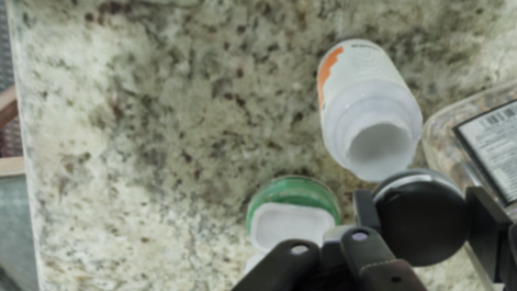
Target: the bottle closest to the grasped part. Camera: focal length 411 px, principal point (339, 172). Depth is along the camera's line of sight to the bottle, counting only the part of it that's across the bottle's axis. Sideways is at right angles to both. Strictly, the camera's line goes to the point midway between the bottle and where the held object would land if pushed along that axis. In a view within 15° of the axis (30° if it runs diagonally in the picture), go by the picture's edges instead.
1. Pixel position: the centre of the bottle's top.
(380, 153)

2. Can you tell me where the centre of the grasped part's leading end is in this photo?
(414, 209)

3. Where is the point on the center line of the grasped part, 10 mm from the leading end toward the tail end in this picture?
(418, 223)

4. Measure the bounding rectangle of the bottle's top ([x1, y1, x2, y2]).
[345, 121, 415, 182]

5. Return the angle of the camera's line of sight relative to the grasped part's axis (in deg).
36 degrees

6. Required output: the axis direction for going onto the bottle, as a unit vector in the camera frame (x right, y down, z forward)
[-0.08, -0.53, 0.84]

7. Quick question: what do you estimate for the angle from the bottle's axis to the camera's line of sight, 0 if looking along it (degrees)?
31 degrees

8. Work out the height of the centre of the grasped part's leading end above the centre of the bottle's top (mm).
24 mm

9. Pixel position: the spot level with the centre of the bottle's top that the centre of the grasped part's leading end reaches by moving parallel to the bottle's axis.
(402, 178)

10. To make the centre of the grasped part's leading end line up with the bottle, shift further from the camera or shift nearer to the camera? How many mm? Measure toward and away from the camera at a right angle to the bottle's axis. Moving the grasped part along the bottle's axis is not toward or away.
Nearer, 17 mm

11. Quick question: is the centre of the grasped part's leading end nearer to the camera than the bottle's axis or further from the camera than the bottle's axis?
Further

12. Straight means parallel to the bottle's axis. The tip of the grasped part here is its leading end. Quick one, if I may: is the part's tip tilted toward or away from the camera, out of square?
Away

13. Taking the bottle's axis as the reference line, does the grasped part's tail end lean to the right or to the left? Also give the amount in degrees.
Left, 4 degrees

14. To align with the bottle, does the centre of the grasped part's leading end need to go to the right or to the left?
Left

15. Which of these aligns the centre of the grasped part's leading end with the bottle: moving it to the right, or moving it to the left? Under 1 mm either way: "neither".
Left
